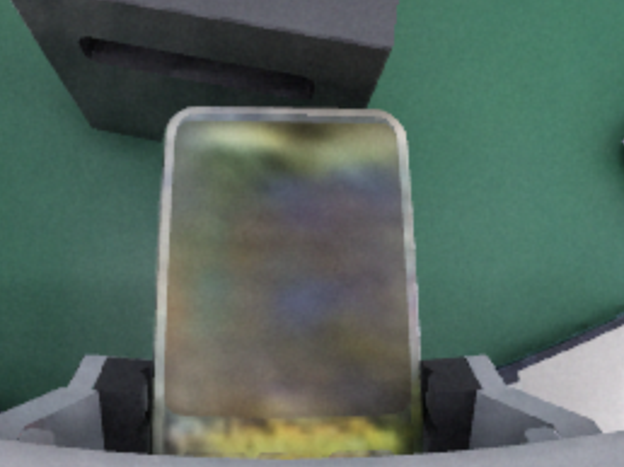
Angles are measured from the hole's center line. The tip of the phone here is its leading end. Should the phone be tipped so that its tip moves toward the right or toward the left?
Its tip should move toward the right.
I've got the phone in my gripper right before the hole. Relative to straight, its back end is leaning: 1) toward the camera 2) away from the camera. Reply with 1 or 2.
1
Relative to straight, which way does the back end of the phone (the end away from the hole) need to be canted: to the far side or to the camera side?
Far side
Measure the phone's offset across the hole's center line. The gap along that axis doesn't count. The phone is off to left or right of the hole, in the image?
Right
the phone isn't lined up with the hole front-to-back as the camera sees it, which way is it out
forward, toward the camera
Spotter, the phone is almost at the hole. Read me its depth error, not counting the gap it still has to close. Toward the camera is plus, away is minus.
+3.1 mm
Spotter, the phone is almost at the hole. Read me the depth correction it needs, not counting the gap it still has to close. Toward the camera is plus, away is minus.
-3.1 mm
